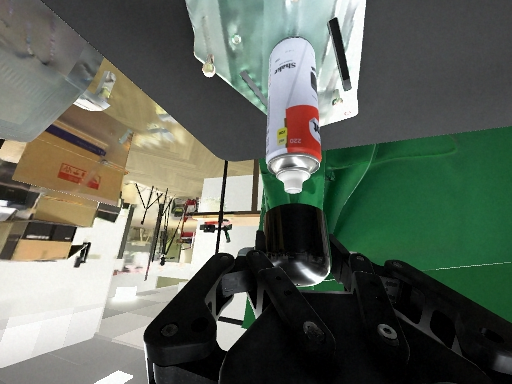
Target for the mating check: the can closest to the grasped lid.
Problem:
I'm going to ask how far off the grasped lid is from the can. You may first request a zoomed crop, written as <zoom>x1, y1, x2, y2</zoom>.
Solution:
<zoom>240, 180, 360, 300</zoom>
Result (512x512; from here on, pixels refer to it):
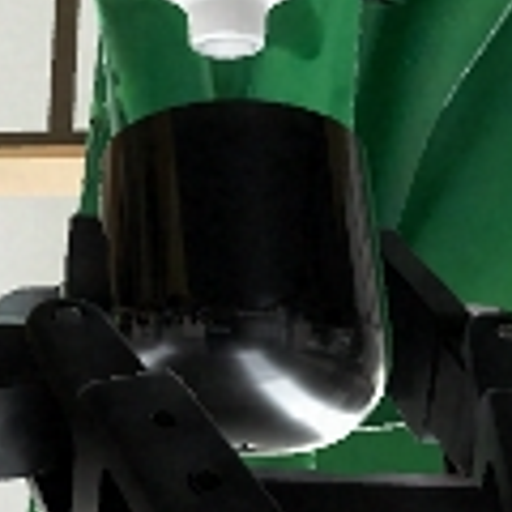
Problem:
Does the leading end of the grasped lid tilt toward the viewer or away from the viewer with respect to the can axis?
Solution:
away
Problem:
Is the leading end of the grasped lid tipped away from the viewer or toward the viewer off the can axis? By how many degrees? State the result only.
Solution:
away, 17°
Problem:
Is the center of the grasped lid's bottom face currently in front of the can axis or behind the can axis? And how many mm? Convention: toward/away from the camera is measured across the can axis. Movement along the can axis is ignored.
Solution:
Unclear from this view: somewhere between 10 mm in front and 3 mm behind. A closer look or another angle would help.
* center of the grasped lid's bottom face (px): (230, 166)
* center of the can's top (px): (227, 48)
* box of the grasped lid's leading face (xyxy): [101, 98, 366, 219]
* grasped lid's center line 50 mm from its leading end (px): (243, 428)
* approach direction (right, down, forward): [0.05, -0.95, 0.30]
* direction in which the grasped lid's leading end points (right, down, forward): [0.07, -0.82, 0.57]
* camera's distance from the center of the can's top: 17.9 cm
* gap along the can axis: 26 mm
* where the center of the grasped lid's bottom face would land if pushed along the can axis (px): (228, 48)
